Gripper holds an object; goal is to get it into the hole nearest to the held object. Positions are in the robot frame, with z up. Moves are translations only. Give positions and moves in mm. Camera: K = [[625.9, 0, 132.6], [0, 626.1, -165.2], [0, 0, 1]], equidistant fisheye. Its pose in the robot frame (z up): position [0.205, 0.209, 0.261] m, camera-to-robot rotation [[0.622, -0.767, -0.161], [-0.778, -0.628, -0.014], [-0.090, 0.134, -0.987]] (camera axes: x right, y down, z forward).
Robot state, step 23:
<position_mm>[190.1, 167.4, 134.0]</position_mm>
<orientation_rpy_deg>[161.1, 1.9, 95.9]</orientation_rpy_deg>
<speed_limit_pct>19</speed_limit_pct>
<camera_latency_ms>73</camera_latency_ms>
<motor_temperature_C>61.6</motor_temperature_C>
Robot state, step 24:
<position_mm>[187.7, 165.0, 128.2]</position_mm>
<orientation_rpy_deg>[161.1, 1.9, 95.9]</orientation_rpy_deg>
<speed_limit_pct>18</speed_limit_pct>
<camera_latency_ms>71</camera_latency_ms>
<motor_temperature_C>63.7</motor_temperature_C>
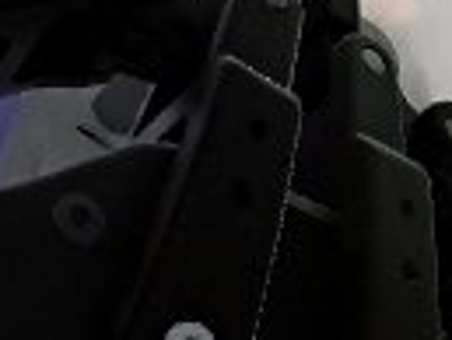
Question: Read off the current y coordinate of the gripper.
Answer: 165.0 mm
